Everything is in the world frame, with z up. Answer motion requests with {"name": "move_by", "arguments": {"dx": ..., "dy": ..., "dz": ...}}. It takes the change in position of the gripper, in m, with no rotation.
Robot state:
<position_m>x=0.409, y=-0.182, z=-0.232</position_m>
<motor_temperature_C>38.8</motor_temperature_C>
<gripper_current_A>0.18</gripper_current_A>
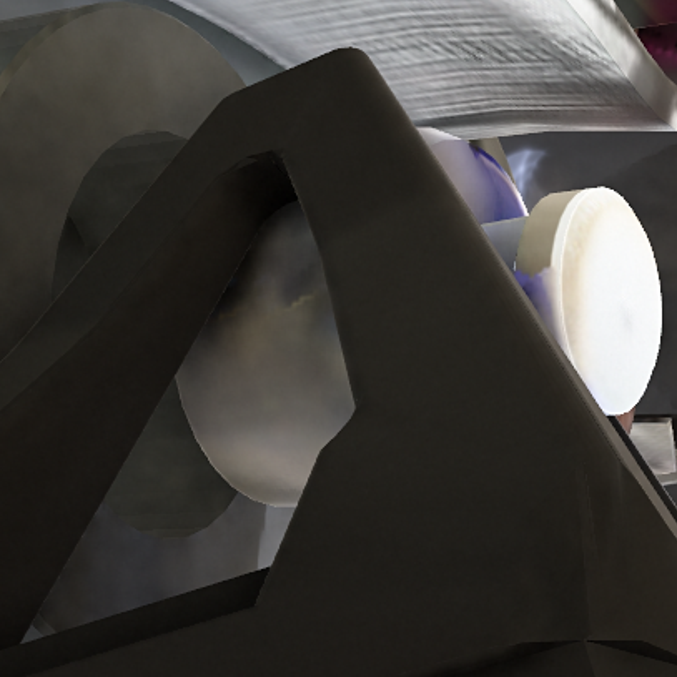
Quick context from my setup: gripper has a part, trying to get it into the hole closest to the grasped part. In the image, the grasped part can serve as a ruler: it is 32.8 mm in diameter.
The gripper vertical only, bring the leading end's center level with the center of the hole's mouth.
{"name": "move_by", "arguments": {"dx": 0.000, "dy": 0.000, "dz": -0.011}}

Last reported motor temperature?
38.8 C

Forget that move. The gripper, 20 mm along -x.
{"name": "move_by", "arguments": {"dx": -0.020, "dy": 0.000, "dz": 0.000}}
